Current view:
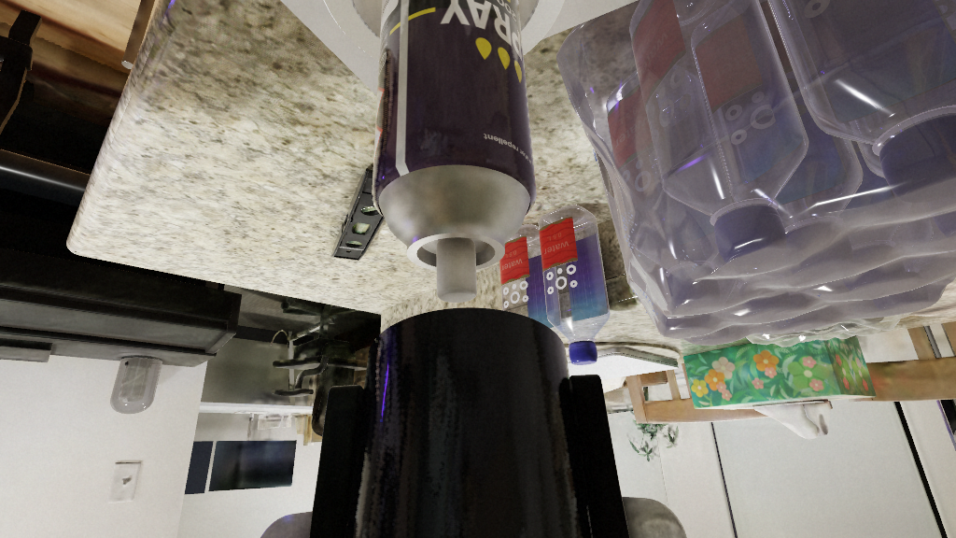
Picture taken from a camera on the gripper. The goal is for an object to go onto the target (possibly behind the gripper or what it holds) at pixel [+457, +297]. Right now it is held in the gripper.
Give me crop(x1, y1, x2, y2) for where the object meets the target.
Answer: crop(340, 188, 690, 538)
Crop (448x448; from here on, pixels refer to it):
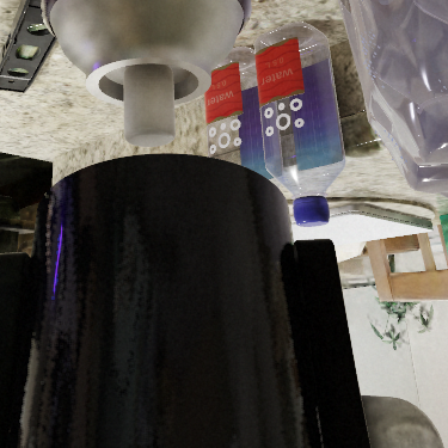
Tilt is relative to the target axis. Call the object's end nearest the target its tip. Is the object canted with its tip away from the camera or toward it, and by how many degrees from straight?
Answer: Tip away from the camera, 18°
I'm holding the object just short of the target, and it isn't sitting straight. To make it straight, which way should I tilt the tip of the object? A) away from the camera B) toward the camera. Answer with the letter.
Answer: B
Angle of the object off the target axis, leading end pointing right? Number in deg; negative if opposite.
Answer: 1
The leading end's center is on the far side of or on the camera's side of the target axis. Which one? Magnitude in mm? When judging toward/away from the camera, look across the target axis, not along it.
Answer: camera's side, 6.4 mm
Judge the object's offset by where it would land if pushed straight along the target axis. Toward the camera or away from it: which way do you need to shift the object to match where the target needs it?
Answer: Away
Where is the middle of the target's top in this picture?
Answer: (149, 140)
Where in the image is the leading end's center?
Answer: (163, 223)
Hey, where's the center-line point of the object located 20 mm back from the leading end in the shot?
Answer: (164, 319)
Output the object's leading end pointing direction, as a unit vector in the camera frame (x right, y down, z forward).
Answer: [-0.02, -0.78, 0.63]
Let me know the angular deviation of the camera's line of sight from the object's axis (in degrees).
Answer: 62 deg
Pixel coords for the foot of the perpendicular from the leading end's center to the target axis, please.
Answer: (151, 229)
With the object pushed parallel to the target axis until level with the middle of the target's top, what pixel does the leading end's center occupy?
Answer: (161, 131)
